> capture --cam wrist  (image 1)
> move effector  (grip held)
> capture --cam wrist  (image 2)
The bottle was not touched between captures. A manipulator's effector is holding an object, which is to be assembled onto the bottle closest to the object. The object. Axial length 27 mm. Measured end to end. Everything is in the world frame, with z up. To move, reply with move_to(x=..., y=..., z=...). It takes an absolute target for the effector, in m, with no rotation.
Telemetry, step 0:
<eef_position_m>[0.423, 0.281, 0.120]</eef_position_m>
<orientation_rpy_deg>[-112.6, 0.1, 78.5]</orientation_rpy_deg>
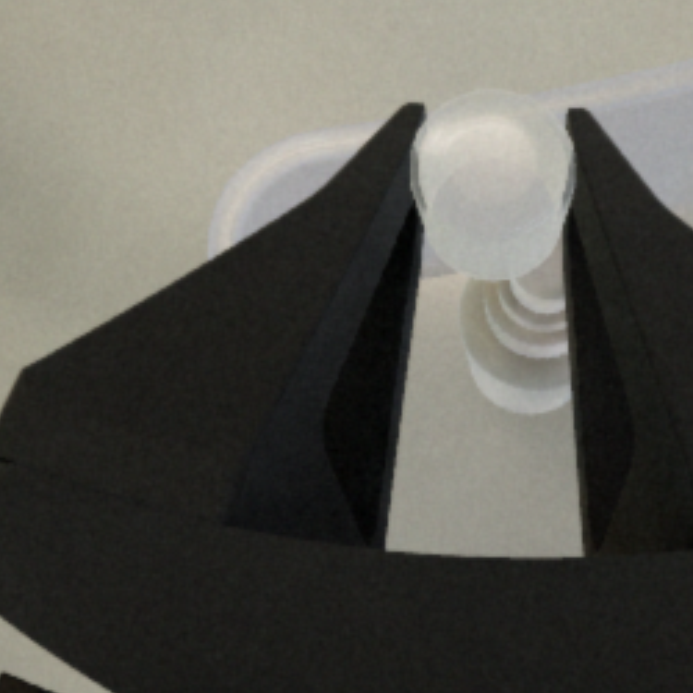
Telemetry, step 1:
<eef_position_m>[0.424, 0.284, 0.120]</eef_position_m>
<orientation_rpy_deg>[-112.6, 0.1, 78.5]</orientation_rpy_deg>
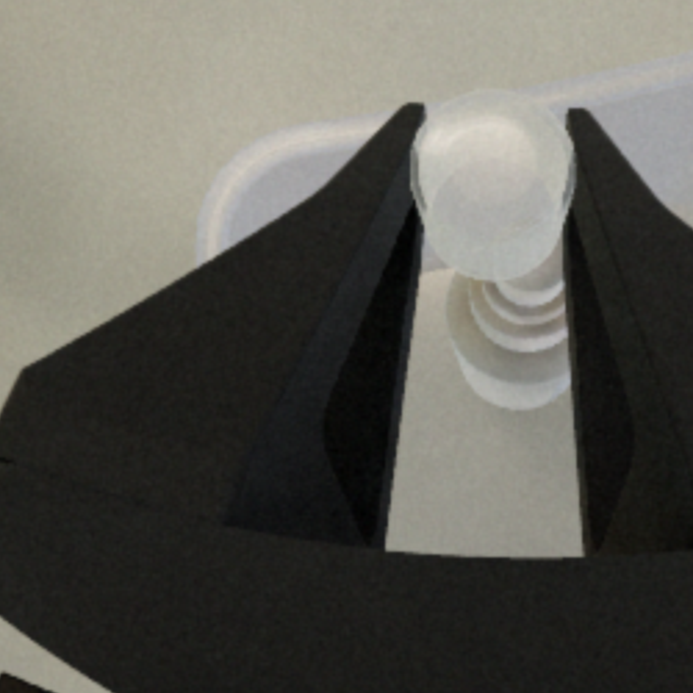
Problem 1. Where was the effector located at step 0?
[0.423, 0.281, 0.120]

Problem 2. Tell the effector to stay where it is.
move_to(x=0.424, y=0.284, z=0.120)
